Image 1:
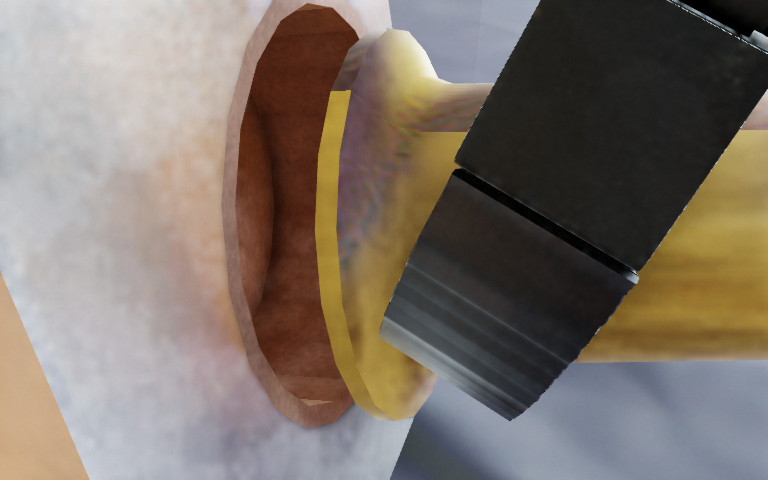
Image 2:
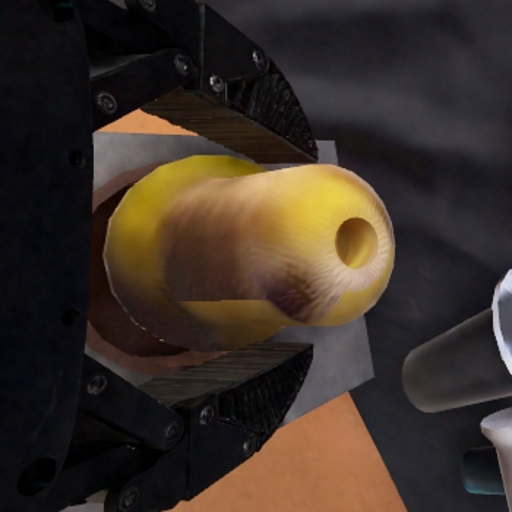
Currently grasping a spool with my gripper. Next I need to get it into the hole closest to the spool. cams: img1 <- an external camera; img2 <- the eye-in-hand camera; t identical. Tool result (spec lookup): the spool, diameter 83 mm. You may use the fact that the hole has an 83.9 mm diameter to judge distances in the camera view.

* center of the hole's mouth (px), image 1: (333, 206)
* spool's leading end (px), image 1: (393, 225)
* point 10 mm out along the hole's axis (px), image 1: (377, 206)
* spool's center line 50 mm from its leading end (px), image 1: (631, 222)
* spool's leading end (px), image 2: (228, 253)
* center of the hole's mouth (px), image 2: (202, 267)
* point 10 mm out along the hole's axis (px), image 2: (211, 267)
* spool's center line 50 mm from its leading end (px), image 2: (288, 247)
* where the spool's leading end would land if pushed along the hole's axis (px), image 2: (217, 254)
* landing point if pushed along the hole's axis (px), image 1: (346, 225)

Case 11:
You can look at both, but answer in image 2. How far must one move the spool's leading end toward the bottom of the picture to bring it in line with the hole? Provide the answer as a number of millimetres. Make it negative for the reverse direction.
+5.6

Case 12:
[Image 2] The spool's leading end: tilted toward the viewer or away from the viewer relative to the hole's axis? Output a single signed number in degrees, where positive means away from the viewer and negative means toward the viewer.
+1

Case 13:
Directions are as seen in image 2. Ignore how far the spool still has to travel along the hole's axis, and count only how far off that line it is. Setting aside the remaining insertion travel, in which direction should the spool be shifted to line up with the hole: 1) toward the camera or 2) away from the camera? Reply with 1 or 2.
1

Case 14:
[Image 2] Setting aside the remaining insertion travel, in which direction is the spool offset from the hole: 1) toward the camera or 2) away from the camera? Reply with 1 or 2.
2

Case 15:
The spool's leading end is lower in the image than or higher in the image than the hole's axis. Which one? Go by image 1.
lower
